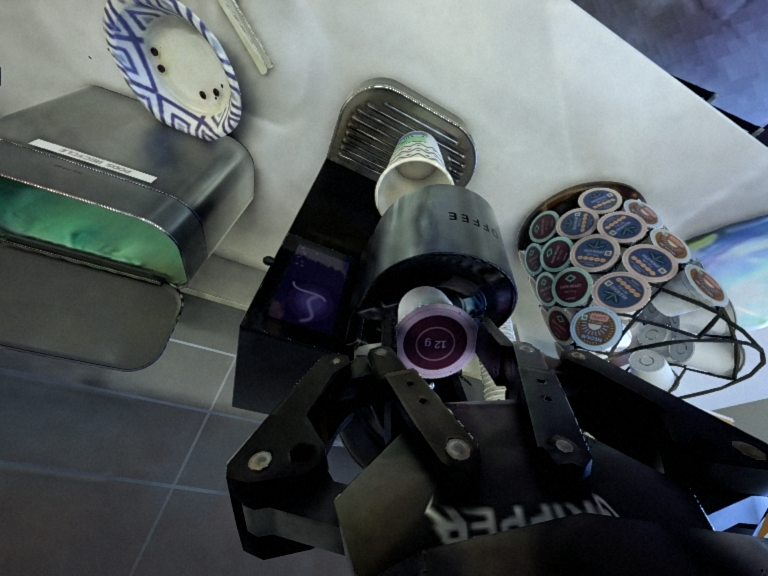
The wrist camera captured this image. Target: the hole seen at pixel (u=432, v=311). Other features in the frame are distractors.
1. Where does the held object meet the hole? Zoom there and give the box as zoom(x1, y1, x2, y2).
zoom(320, 200, 540, 420)
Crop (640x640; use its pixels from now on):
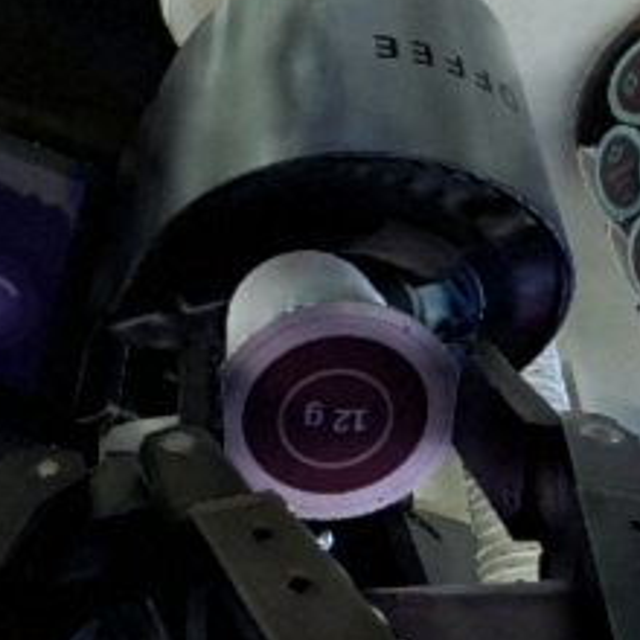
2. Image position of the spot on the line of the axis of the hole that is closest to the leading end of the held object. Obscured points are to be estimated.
(329, 378)
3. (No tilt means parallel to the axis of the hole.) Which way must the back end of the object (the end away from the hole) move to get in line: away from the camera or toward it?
Away from the camera
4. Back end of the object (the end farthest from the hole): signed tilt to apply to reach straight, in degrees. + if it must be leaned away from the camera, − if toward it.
26°
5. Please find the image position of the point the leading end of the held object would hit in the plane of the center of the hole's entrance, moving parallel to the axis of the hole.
(301, 262)
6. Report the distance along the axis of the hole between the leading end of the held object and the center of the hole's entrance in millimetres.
18.3 mm
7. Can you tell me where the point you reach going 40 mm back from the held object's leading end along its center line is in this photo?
(332, 406)
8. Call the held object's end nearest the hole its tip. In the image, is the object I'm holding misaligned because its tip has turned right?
No
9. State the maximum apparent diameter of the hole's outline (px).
193 px
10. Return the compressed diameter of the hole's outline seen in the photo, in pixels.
114 px
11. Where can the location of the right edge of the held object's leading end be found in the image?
(375, 312)
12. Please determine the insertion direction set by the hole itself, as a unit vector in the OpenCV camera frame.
[0.09, -0.75, 0.66]
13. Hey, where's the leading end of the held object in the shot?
(301, 318)
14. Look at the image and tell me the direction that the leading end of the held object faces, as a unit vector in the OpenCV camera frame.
[-0.02, -0.38, 0.93]
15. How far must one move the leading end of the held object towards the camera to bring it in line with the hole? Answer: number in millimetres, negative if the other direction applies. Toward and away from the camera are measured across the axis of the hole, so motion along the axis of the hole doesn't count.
-26.8
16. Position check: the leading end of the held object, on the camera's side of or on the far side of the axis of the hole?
Camera's side
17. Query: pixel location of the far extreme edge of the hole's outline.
(327, 377)
